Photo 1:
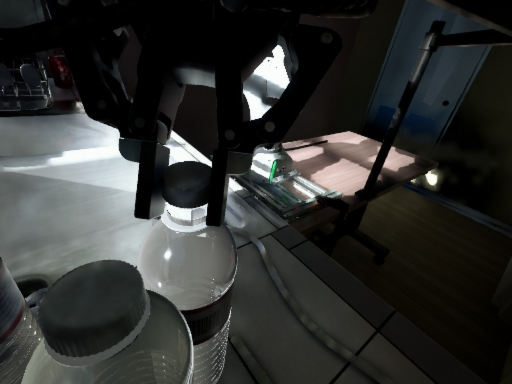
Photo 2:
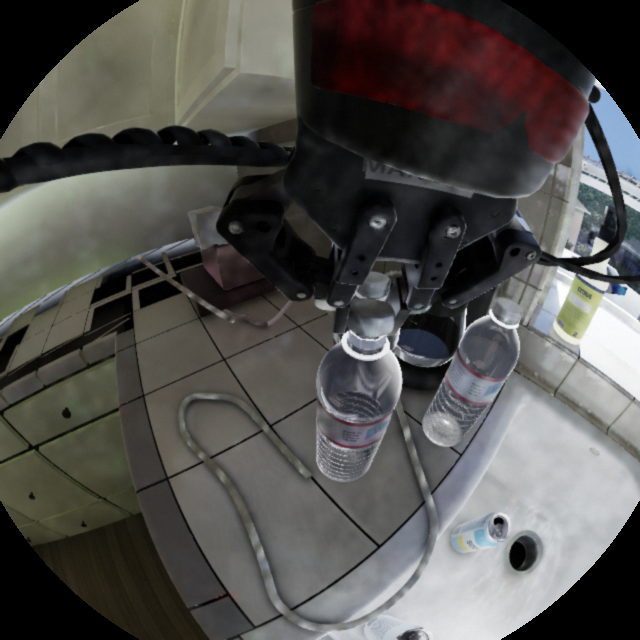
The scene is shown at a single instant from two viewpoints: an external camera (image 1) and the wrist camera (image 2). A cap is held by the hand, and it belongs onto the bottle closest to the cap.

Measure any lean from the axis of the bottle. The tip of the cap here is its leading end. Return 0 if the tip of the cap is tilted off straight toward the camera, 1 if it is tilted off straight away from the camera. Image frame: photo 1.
1
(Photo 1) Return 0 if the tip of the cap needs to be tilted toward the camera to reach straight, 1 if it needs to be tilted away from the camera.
0
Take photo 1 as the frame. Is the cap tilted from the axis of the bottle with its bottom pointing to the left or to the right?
Right
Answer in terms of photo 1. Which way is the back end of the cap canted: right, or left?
It's canted left.
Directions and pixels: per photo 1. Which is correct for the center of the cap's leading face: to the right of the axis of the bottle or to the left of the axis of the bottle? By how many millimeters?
Right, 0.2 mm
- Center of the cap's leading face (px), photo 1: (189, 190)
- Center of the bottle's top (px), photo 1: (189, 197)
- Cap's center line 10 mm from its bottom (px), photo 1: (188, 176)
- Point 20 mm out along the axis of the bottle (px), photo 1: (189, 165)
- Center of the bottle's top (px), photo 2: (368, 328)
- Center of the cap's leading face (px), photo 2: (368, 324)
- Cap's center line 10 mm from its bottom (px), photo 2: (370, 309)
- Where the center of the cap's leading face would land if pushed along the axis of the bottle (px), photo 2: (368, 329)
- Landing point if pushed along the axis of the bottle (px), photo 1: (190, 196)
